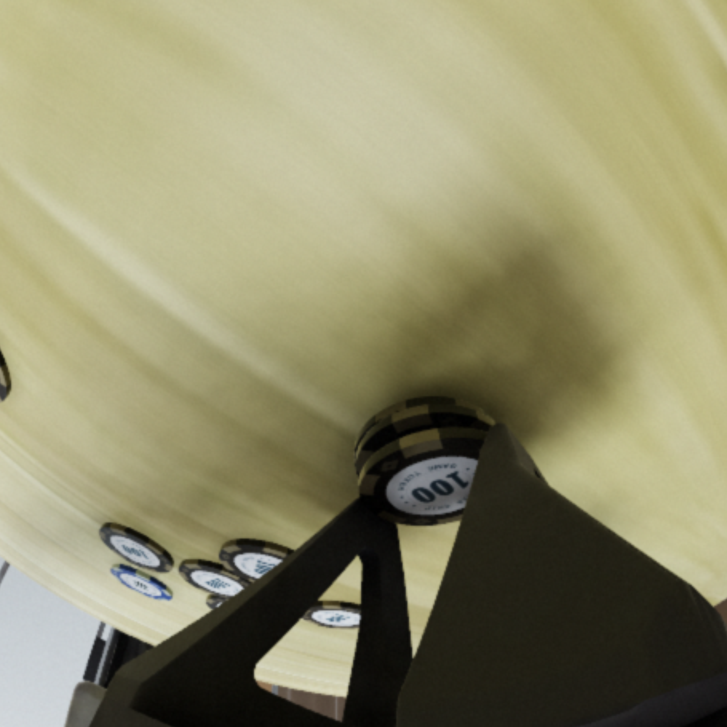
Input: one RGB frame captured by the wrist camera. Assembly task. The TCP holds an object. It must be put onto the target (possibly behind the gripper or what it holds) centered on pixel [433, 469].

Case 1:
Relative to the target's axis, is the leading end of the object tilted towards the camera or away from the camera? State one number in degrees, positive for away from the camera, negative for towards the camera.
-4.6
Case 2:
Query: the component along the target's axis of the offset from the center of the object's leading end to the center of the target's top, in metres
0.0030 m
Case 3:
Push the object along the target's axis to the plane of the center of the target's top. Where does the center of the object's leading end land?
[436, 469]
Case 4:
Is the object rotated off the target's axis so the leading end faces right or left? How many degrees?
Left, 2.1°
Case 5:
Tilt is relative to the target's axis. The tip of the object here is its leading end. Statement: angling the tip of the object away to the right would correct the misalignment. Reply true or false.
true
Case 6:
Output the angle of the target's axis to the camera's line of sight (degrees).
50.2°
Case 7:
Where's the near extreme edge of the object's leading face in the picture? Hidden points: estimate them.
[431, 428]
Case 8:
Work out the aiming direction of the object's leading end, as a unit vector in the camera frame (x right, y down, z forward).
[-0.09, -0.54, 0.83]
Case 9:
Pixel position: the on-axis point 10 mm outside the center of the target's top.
[436, 499]
